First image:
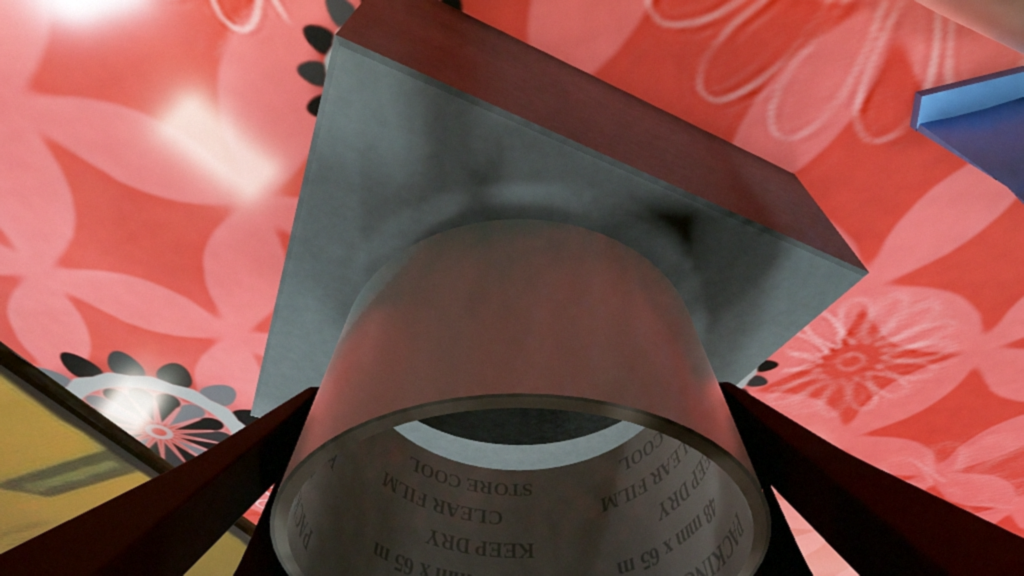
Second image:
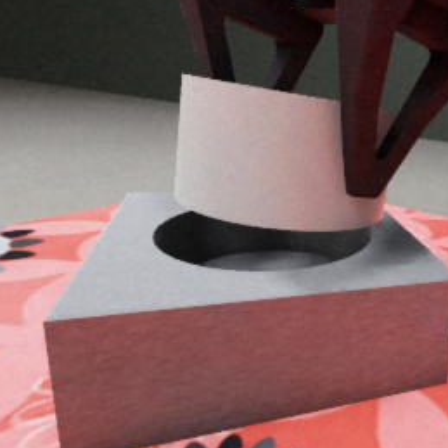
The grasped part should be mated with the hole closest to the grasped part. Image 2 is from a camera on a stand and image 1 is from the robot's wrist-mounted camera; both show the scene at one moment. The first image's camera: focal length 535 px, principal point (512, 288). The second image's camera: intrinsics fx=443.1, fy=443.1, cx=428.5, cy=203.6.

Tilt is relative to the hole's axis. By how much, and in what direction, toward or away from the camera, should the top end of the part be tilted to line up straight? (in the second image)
3° toward the camera

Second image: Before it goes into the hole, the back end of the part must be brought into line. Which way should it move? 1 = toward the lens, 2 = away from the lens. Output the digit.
1

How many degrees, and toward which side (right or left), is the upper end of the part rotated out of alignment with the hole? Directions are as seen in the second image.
5° to the right

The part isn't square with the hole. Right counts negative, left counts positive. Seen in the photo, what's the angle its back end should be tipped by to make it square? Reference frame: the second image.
5°

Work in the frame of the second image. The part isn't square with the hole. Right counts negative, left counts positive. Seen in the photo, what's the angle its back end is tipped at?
-5°

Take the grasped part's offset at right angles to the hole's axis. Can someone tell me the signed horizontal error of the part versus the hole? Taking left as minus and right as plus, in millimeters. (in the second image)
+5.9 mm

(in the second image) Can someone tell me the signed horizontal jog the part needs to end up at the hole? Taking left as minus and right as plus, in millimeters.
-5.9 mm

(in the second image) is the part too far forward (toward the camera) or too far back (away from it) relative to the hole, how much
too far back, 3.7 mm
